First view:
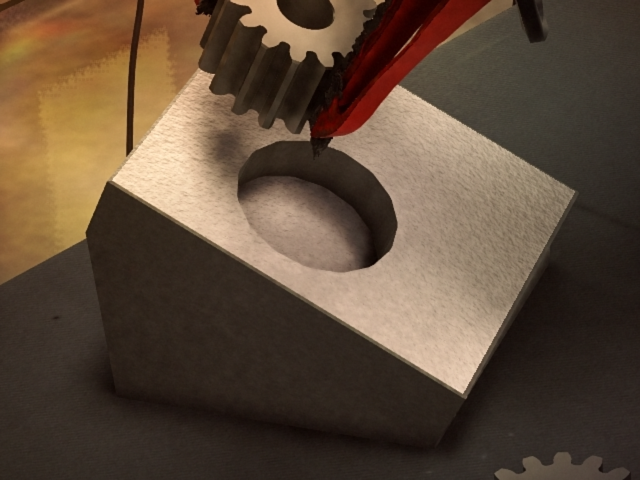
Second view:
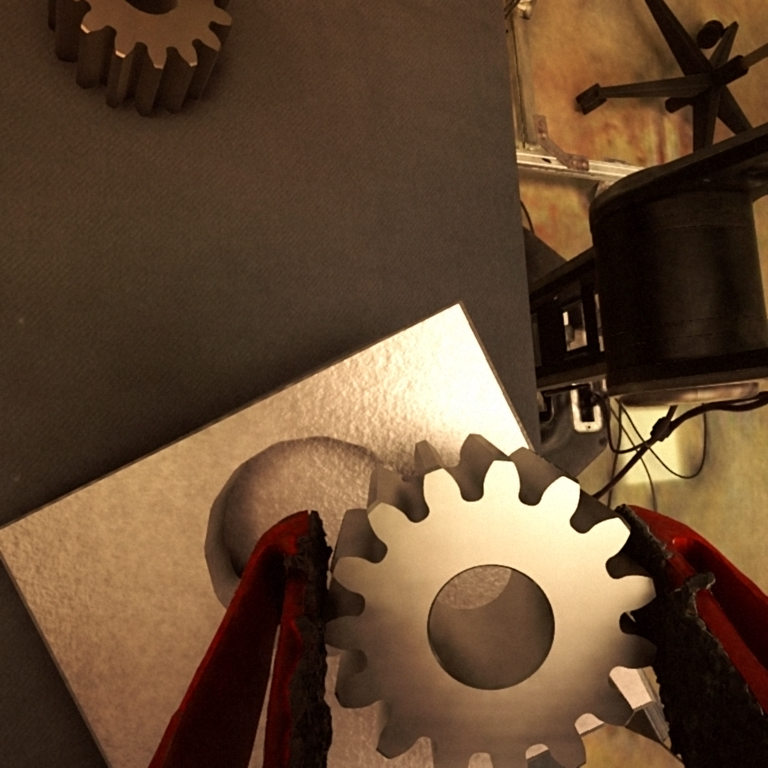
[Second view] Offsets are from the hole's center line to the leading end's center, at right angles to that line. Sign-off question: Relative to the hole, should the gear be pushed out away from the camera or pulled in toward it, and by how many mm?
Out away from the camera, 6.2 mm

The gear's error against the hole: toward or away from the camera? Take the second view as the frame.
Toward

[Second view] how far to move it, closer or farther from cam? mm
farther, 6.2 mm

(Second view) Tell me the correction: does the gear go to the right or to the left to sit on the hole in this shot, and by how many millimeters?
To the left, 27.0 millimeters
